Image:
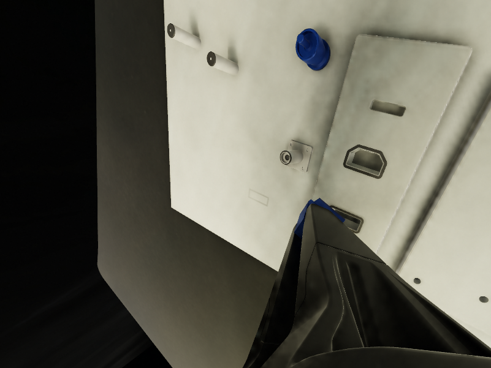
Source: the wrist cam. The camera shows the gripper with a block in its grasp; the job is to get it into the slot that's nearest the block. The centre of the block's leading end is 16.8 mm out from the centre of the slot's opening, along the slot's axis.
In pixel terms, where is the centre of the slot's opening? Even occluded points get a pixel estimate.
(343, 219)
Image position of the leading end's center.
(329, 212)
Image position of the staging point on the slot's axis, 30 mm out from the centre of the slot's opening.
(325, 239)
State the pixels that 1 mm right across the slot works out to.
1.6
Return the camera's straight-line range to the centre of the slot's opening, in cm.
12.5 cm
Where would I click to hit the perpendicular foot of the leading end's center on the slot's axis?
(334, 229)
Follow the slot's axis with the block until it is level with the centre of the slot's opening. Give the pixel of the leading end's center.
(338, 204)
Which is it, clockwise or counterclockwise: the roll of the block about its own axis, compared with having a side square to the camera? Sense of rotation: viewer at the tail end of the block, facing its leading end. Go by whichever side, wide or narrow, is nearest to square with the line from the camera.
Counterclockwise
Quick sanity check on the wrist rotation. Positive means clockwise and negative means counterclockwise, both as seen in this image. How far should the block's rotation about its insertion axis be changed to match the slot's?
-18°
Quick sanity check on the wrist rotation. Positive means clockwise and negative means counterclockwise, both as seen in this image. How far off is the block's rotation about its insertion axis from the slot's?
18°
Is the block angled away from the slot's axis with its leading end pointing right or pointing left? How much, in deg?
1° right
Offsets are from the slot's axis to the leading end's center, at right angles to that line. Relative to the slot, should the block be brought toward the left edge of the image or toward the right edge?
It should be brought toward the right edge.
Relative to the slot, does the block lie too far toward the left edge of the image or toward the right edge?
It lies too far toward the left edge.
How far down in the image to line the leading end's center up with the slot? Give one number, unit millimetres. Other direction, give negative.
9
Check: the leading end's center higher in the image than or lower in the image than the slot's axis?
Higher
